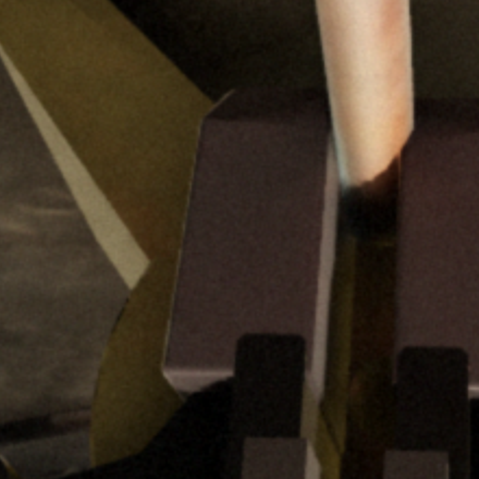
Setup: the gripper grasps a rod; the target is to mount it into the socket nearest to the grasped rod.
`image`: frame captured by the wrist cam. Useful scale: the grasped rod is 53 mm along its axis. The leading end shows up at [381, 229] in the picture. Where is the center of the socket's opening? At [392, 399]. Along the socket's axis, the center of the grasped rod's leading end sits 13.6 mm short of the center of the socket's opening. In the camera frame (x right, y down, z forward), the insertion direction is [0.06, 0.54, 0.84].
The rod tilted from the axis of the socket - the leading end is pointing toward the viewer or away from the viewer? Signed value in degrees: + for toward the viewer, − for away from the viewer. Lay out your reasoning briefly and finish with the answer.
Leading end at [381, 229]
20 mm back along its center line: [364, 70]
If it were straight, that would be at [364, 75]
The difference has a component of 4.6 px away from the viewer
At about 14.17 px/mm, that's 4.6 / 14.17 = 0.3 mm
Its tail end leans asin(0.3 / 20) = 1° that way, so its leading end points toward the viewer
So: 1
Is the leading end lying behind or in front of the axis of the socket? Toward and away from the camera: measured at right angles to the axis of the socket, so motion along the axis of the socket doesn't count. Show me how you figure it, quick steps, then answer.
Leading end at [381, 229], socket at [392, 399]
Gap along the axis ≈ 13.6 mm
Pushed straight in, it lands at [389, 305]
Its miss has a component of 93.2 px away from the viewer
Scale that way ≈ 12.05 px/mm
Offset = 93.2 / 12.05 = 7.7 mm
So: Behind
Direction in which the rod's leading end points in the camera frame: [0.06, 0.55, 0.83]
